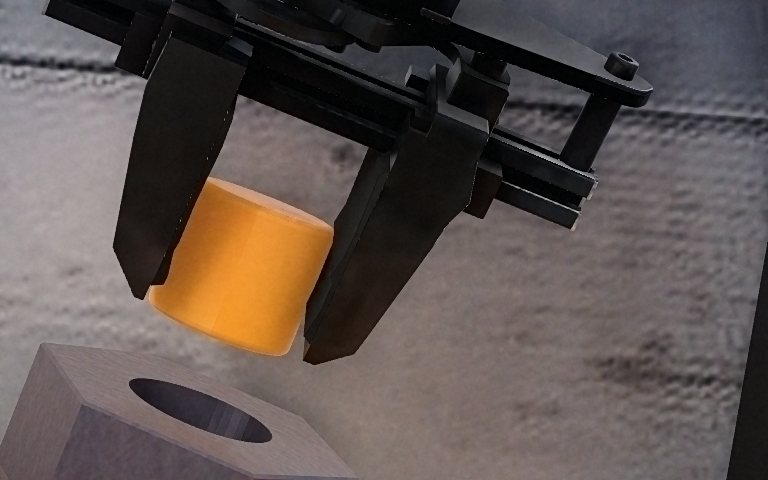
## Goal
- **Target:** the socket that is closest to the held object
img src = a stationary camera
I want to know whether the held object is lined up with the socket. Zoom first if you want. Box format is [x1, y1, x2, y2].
[20, 130, 370, 480]
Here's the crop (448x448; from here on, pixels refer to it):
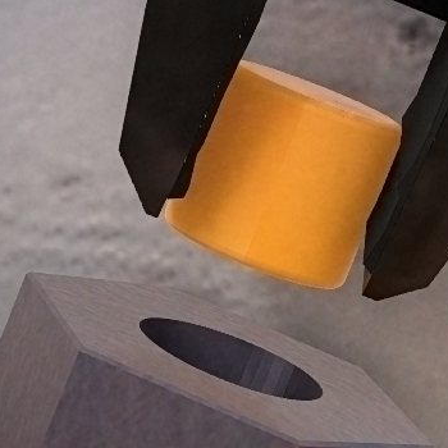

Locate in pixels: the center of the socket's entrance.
(231, 358)

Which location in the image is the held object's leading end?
(251, 254)

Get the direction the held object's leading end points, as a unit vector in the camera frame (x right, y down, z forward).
[-0.37, 0.92, 0.08]

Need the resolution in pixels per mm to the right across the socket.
7.0

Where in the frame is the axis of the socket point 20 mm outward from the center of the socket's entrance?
(283, 230)

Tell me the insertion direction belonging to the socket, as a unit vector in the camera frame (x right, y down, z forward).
[-0.38, 0.92, 0.13]

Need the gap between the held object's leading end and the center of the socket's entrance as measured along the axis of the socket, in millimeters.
15.2 mm

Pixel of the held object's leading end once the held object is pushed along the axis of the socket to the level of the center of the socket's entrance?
(213, 350)

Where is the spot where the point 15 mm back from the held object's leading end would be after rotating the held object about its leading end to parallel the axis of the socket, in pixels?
(290, 157)

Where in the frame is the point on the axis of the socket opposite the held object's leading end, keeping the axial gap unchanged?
(270, 261)

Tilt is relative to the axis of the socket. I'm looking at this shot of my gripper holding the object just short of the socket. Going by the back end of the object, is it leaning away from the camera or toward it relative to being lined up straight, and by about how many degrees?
Away from the camera, 2.8°

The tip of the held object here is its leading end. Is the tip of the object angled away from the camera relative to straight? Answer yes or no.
no

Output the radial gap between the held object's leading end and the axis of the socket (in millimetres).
2.8 mm
